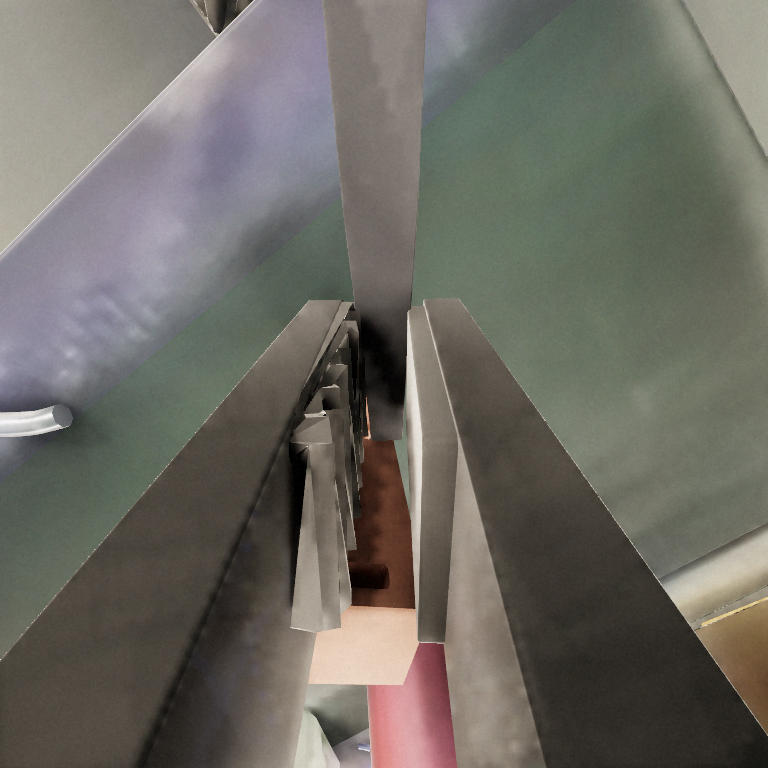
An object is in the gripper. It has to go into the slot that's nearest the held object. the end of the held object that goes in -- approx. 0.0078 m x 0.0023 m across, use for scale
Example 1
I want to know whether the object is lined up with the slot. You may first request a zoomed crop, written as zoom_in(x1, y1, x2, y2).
zoom_in(300, 340, 500, 540)
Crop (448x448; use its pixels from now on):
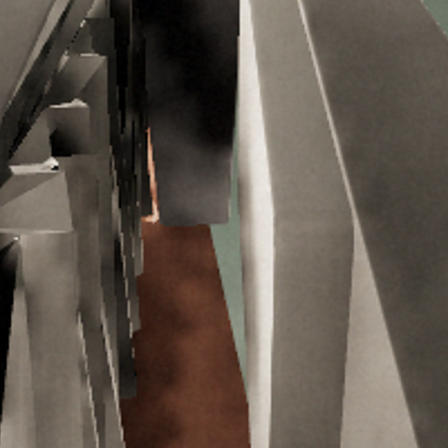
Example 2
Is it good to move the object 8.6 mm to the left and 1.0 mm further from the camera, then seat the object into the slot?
No. Swing the object's back end 11.5 degrees to the right and 16.3 degrees further from the camera, pivoting on its leading end. Roll it 4.5 degrees anticlockwise, as seen from its back end. Then make that move, and guide it straight in.
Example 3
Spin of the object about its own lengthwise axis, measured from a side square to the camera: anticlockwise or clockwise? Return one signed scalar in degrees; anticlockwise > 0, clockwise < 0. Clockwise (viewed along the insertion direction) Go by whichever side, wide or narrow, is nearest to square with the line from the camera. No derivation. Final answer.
-0.5
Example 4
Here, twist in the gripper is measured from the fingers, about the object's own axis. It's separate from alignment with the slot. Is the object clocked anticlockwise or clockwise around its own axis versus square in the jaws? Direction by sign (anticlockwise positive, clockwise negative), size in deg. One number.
1.0
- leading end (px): (194, 216)
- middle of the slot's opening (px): (110, 205)
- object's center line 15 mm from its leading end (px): (192, 104)
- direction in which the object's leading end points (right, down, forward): [0.02, 0.77, 0.64]
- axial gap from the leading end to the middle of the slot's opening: 1.5 mm
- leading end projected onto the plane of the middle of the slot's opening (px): (191, 229)
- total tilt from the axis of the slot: 19.8 degrees
